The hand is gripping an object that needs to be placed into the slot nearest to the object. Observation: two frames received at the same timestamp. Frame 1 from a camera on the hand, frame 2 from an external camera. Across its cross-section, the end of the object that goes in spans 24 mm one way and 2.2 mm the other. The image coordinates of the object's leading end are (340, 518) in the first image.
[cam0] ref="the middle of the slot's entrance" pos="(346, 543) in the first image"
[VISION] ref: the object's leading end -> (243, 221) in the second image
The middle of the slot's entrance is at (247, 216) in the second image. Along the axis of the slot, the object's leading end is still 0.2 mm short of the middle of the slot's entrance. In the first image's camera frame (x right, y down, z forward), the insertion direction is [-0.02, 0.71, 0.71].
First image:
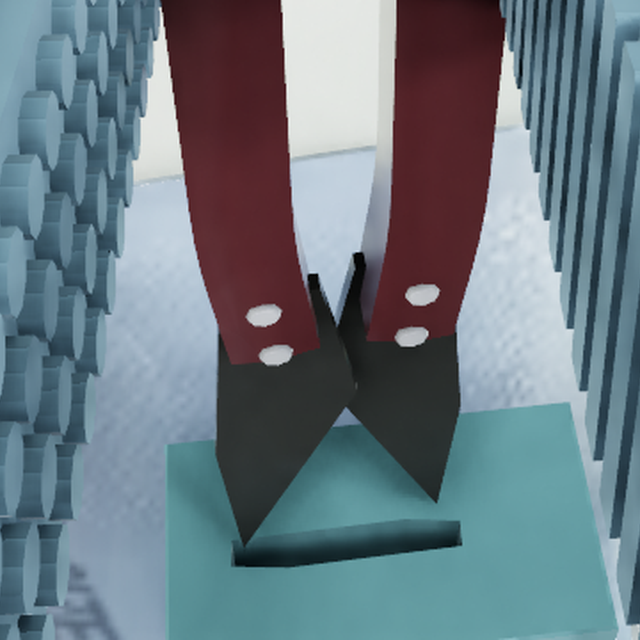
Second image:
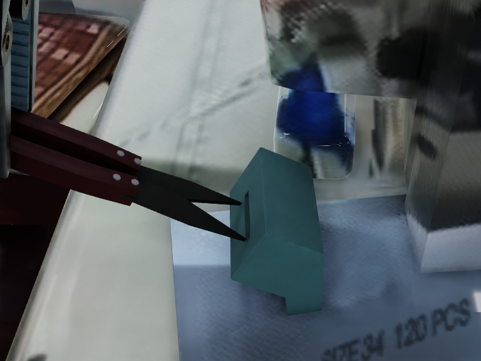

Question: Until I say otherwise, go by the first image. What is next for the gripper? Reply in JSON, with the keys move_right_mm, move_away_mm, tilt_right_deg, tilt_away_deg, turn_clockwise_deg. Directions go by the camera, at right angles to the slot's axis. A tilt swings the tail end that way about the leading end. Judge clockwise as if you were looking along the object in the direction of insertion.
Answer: {"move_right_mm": 0.6, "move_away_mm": -2.7, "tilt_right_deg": 0, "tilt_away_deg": 0, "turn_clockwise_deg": 7}
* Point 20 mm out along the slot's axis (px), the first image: (345, 459)
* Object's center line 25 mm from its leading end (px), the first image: (338, 408)
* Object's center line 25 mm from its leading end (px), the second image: (182, 199)
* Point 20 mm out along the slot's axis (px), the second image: (199, 198)
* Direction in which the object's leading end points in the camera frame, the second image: [0.89, 0.34, 0.31]
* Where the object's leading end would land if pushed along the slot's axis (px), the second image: (243, 221)
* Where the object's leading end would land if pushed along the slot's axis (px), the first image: (340, 519)
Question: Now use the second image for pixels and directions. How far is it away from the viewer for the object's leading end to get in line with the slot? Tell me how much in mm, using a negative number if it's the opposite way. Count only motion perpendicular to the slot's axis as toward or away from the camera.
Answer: -1.4
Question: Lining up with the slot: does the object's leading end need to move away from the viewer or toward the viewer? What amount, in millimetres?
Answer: 1.4 mm toward
